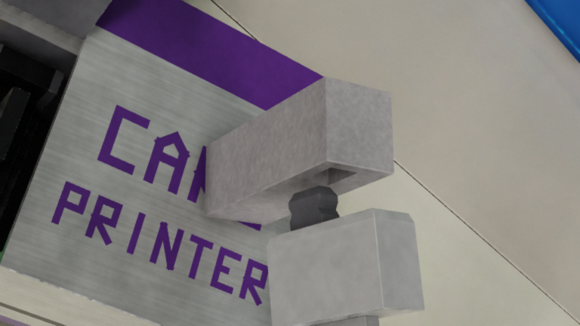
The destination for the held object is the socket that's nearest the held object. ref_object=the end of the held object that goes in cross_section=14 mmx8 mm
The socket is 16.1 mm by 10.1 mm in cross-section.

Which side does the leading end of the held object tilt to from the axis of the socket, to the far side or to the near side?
near side
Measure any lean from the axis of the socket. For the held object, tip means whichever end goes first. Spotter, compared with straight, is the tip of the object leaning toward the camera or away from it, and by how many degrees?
Toward the camera, 2°
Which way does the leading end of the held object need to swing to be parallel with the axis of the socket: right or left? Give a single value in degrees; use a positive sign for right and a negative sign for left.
4
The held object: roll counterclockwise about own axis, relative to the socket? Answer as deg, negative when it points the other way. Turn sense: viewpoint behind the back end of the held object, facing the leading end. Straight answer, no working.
-11
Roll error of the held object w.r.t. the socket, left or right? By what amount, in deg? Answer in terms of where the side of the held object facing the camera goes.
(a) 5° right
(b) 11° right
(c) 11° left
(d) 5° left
b
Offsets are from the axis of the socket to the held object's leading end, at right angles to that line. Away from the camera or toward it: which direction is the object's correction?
Toward the camera.
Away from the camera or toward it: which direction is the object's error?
Away from the camera.
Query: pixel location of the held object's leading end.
[311, 190]
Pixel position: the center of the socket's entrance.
[329, 176]
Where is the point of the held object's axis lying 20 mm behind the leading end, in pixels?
[317, 254]
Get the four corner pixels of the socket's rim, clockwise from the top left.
[301, 180], [330, 167], [358, 172], [327, 185]
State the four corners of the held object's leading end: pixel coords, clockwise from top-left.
[290, 193], [319, 184], [333, 186], [305, 195]
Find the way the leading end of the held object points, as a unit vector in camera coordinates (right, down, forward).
[-0.08, -0.96, 0.27]
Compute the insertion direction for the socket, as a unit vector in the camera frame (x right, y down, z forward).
[0.00, -0.95, 0.31]
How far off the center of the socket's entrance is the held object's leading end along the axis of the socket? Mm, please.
3.7 mm
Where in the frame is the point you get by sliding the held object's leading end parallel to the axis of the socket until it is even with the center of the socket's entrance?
[311, 178]
